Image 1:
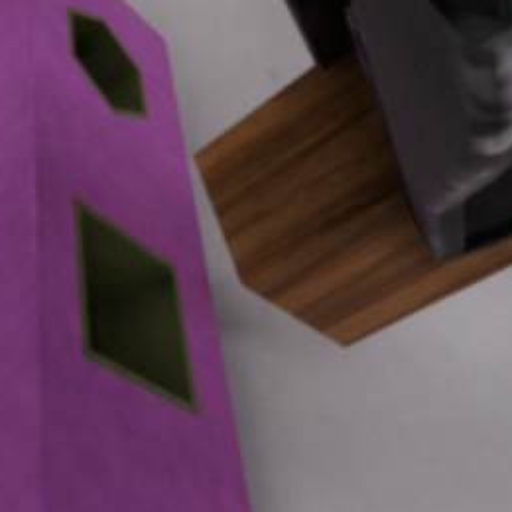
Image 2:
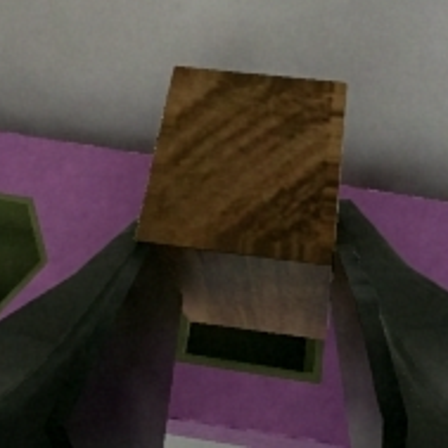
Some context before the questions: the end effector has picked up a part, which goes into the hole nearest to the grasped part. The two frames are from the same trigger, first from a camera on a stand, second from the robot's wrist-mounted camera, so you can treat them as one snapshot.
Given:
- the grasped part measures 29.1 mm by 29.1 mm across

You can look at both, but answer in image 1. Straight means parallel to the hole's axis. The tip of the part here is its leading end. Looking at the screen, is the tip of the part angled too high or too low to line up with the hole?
Too low
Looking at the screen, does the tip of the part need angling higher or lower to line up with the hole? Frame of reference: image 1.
Higher
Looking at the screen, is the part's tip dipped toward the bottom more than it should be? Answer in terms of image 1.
Yes
